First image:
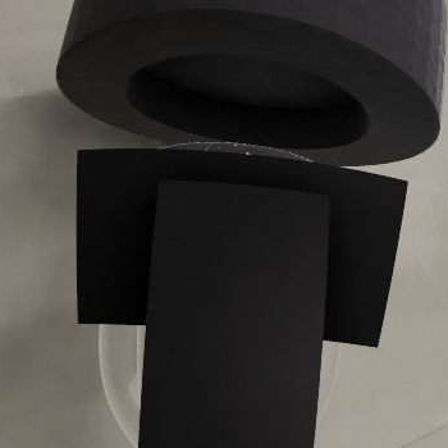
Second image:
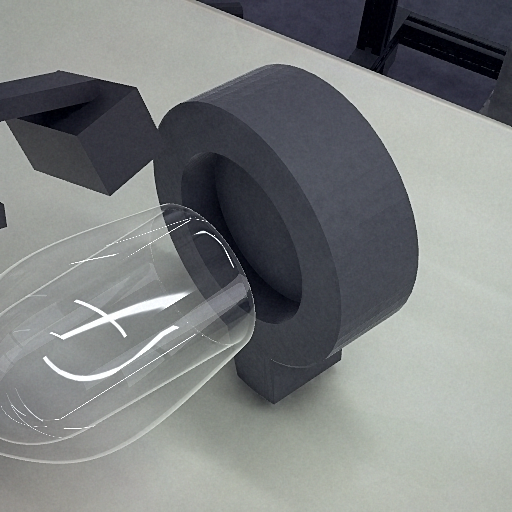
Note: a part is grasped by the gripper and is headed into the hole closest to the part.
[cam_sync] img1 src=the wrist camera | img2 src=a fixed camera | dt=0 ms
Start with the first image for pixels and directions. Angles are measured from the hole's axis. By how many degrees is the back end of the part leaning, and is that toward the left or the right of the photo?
4.6°, toward the right.
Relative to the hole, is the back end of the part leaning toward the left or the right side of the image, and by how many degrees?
Toward the right side, 4.6 degrees
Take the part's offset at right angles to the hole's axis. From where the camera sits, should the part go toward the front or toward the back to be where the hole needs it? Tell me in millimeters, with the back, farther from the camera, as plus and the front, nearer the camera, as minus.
-6.0 mm
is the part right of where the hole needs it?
no
